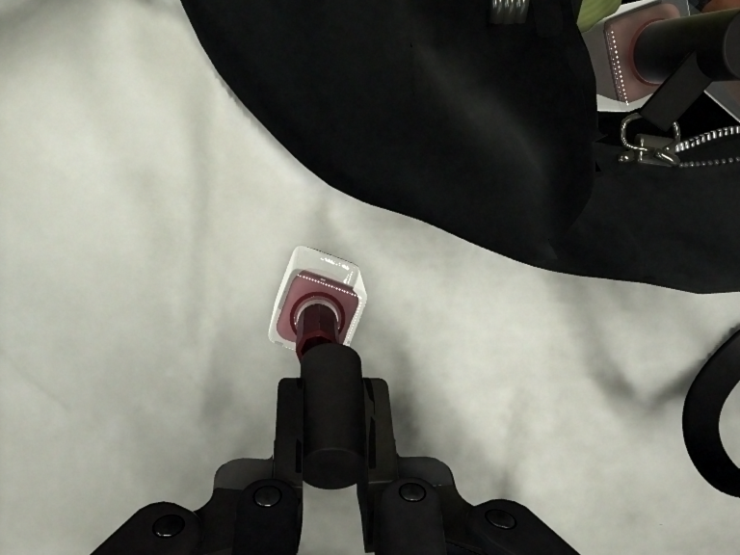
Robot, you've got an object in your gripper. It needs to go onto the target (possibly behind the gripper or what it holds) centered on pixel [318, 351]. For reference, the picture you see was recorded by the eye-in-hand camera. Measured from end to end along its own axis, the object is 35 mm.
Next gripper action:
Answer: Swing the object's rear end 26 degrees toward the camera, pivoting on its leading end. Move the object 3.5 mm left and 2.1 mm toward the camera. Then slide it straight on.
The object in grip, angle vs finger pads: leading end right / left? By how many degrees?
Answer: 0 degrees
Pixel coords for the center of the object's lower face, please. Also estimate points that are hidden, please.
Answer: [330, 363]
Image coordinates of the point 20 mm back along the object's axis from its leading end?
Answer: [332, 421]
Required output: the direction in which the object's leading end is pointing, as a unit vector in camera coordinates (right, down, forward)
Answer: [-0.06, -0.64, 0.77]
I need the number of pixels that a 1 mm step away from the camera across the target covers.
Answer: 3.3
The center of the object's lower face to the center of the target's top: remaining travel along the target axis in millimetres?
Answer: 4.4 mm
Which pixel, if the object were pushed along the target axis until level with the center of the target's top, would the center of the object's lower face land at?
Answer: [330, 358]
